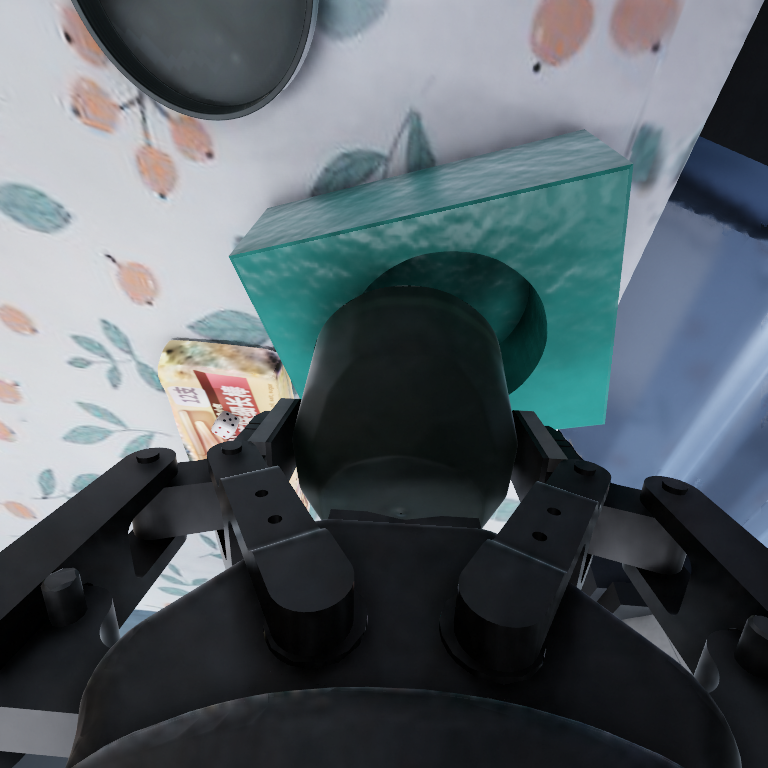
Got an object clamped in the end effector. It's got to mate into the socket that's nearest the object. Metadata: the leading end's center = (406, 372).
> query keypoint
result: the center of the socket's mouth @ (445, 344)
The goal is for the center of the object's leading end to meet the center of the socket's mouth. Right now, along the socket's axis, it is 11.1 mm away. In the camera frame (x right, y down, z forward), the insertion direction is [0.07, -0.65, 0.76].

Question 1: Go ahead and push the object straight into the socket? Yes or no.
No. Swing the object's tail end 3° away from the camera, pivoting on its leading end. Move the object 1.62 cm right and 0.58 cm towards the camera. Then slide it straight in.
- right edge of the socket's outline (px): (546, 343)
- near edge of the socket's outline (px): (448, 250)
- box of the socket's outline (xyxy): [348, 251, 547, 414]
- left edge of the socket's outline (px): (348, 346)
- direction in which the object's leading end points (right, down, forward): [0.06, -0.61, 0.79]
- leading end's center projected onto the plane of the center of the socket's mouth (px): (406, 356)
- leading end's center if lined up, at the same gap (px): (446, 361)
